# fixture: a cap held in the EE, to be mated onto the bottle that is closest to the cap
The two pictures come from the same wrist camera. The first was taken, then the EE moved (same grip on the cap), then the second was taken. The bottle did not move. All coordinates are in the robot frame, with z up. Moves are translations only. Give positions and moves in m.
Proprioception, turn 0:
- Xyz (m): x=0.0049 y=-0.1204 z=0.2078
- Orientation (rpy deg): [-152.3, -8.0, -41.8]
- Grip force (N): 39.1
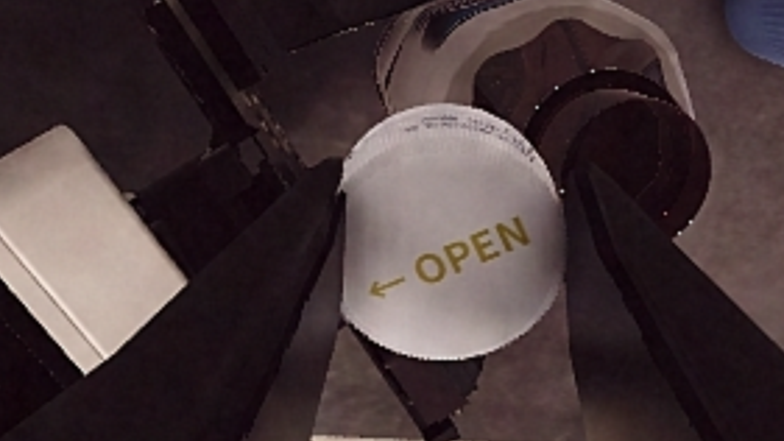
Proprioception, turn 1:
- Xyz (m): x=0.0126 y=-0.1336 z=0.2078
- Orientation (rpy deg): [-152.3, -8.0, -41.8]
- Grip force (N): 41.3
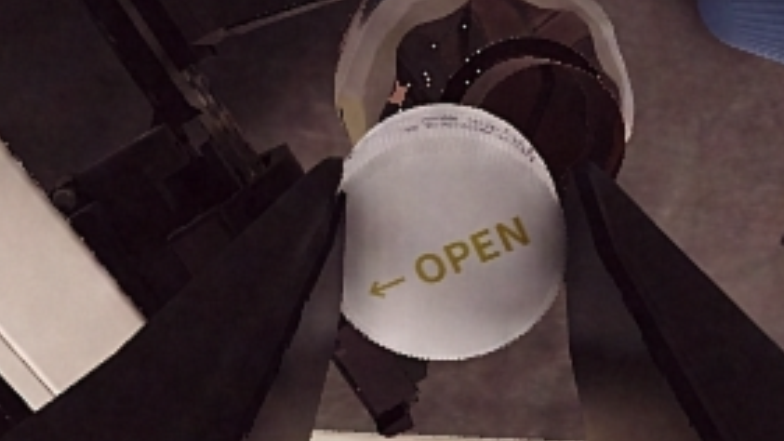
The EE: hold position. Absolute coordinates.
x=0.0126 y=-0.1336 z=0.2078

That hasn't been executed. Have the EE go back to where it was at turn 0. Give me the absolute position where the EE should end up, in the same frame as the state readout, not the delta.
x=0.0049 y=-0.1204 z=0.2078
